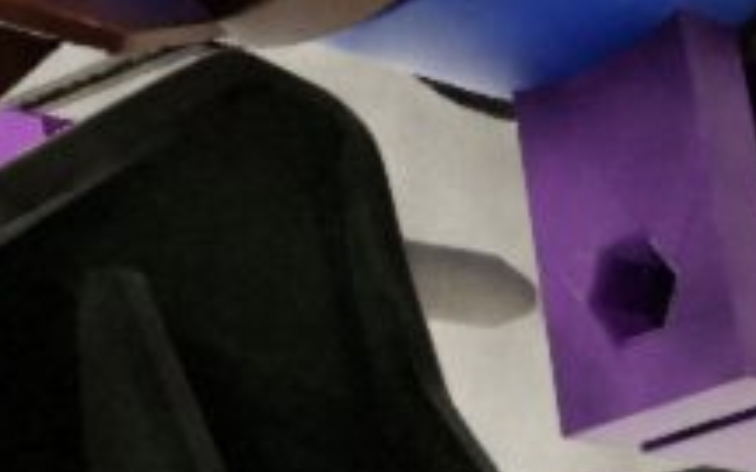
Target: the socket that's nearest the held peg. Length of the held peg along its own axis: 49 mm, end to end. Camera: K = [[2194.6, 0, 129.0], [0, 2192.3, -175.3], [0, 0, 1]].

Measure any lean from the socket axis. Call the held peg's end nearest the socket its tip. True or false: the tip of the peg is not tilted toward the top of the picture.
False

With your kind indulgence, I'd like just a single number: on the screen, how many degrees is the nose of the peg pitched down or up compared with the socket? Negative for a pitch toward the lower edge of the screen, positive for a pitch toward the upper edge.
+3°

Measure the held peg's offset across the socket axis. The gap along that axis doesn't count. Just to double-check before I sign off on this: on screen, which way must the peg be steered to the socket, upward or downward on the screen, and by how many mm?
Upward, 3 mm
